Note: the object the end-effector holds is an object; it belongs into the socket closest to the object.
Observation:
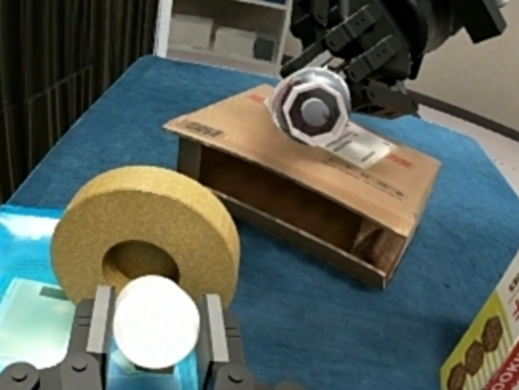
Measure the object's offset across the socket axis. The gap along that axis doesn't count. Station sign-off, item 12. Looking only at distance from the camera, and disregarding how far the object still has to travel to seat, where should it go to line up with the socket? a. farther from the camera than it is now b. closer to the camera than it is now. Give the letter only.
a

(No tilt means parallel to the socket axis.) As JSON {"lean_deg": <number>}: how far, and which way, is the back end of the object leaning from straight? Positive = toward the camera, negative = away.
{"lean_deg": 31}

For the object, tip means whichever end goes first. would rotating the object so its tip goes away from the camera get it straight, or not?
no
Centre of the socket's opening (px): [140, 272]
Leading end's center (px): [151, 311]
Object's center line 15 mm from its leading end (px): [154, 321]
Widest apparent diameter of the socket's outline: 80 px
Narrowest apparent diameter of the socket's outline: 61 px
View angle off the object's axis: 17°
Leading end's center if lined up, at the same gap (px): [124, 317]
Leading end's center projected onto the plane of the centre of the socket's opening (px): [164, 266]
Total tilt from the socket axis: 32°
